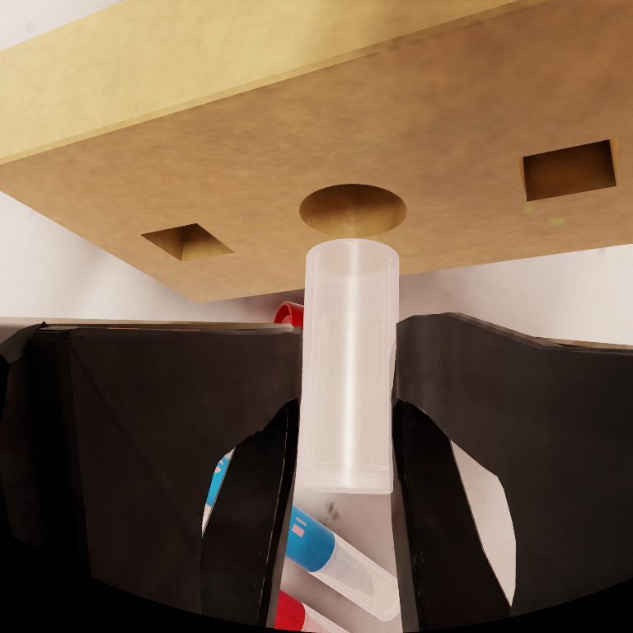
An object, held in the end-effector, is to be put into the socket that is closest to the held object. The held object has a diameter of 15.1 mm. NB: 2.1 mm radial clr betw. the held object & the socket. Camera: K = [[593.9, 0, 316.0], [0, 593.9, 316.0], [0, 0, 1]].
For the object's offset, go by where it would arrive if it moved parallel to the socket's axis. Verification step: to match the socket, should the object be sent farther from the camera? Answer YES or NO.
YES
